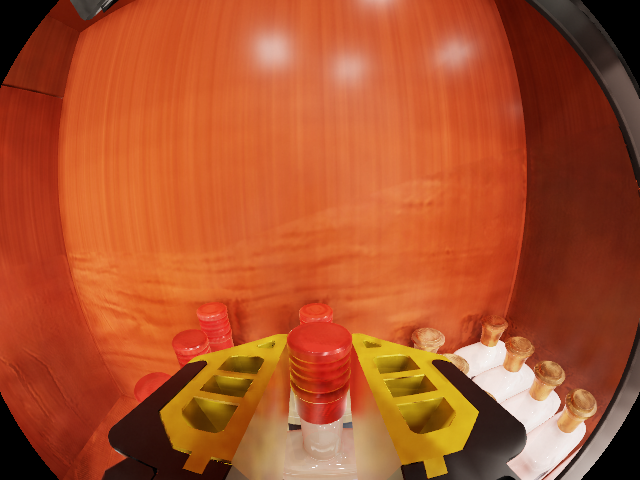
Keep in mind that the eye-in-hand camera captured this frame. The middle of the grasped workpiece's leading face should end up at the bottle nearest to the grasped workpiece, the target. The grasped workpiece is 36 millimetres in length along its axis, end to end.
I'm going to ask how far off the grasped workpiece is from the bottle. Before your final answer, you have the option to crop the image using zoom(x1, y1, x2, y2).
zoom(260, 290, 400, 430)
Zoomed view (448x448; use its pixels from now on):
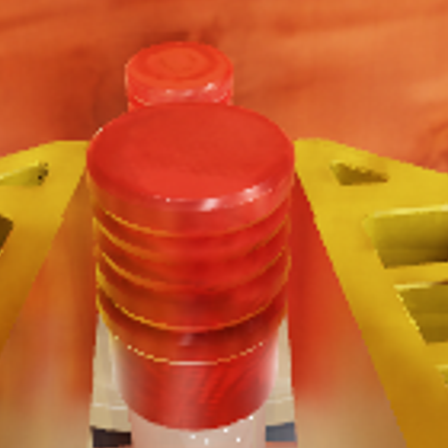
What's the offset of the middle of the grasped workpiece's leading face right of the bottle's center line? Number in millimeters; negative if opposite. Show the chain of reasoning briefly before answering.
Lower end at (194, 374), bottle at (196, 383)
Gap along the axis ≈ 1.5 mm
Pushed straight on, it lands at (195, 381)
Its miss has a component of 1.3 px left
Scale that way ≈ 7.78 px/mm
Offset = 1.3 / 7.78 = 0.2 mm
Final answer: -0.2
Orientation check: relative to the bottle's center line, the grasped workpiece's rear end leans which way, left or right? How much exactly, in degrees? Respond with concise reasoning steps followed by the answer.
Lower end at (194, 374)
30 mm back along its center line: (191, 193)
If it were straight, that would be at (188, 206)
The difference has a component of 2.8 px right
At about 9.29 px/mm, that's 2.8 / 9.29 = 0.3 mm
Its rear end leans asin(0.3 / 30) = 1° that way, so its lower end points left
Final answer: right, 1°
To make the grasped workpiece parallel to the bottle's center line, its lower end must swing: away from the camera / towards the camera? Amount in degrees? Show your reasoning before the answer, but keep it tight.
Lower end at (194, 374)
30 mm back along its center line: (191, 193)
If it were straight, that would be at (188, 206)
The difference has a component of 12.7 px away from the camera
At about 5.66 px/mm, that's 12.7 / 5.66 = 2.2 mm
Its rear end leans asin(2.2 / 30) = 4° that way, so its lower end points towards the camera
Final answer: away, 4°
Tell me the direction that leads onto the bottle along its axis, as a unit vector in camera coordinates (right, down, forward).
[0.02, 0.97, 0.22]
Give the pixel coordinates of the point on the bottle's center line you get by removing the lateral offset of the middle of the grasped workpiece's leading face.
(196, 376)
